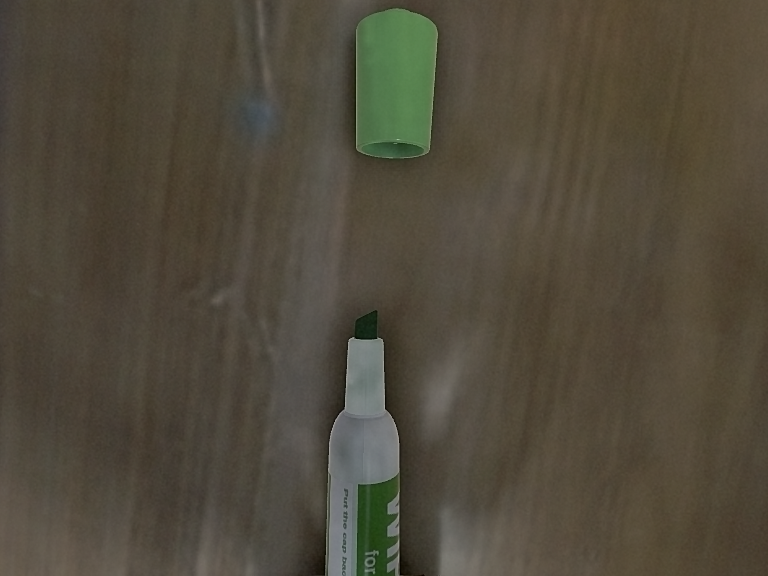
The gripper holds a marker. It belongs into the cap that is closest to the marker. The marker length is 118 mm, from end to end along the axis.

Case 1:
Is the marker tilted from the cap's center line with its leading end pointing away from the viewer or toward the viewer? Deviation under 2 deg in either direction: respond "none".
away

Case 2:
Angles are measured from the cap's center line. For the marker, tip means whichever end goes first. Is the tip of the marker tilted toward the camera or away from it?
away

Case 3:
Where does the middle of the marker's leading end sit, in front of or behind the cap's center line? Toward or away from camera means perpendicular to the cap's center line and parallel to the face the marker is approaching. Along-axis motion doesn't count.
behind

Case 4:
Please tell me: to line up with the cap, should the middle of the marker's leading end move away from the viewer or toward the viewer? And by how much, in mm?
toward, 4.5 mm

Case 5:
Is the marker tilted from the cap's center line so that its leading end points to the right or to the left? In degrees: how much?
left, 1 deg

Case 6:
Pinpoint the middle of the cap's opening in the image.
(392, 150)

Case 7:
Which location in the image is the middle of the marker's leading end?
(370, 309)

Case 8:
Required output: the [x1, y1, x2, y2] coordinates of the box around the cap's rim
[361, 142, 424, 157]

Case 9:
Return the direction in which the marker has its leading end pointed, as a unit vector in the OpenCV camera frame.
[0.02, -1.00, -0.01]

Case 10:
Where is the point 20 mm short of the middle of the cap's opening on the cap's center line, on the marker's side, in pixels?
(389, 245)

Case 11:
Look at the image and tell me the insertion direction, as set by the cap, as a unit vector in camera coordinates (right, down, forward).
[0.03, -1.00, -0.08]

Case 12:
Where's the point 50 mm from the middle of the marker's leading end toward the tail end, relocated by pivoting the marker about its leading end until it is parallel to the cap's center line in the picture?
(364, 519)

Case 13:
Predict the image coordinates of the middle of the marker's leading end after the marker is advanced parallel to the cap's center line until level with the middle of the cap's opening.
(374, 154)
